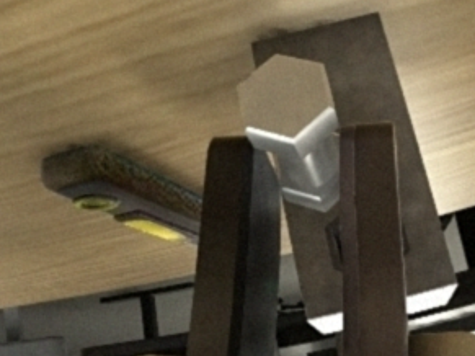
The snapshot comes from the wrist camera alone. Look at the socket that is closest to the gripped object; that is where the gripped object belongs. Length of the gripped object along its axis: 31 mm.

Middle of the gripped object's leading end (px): (317, 175)
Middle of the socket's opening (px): (367, 239)
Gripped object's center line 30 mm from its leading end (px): (285, 99)
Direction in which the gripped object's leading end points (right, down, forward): [0.15, 0.49, 0.86]
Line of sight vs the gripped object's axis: 21°
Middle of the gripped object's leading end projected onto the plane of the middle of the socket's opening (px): (335, 226)
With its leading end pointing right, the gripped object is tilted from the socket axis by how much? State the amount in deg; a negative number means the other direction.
2
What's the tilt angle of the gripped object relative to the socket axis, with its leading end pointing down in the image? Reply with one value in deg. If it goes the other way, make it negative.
2
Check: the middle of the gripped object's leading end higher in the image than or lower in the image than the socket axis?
Higher
